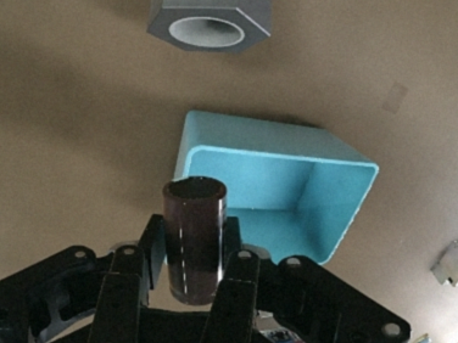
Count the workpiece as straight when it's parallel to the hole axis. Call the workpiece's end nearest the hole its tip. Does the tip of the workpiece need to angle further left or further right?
Further right
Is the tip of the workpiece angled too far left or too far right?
Too far left
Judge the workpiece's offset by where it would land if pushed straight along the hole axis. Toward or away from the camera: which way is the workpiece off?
Away from the camera
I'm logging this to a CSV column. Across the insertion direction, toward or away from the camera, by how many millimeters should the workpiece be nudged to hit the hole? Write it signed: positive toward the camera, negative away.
5
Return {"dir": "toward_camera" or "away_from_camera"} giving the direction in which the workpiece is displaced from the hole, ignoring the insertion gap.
{"dir": "away_from_camera"}
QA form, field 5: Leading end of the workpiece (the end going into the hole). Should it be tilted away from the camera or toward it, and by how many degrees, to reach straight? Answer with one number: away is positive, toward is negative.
20°
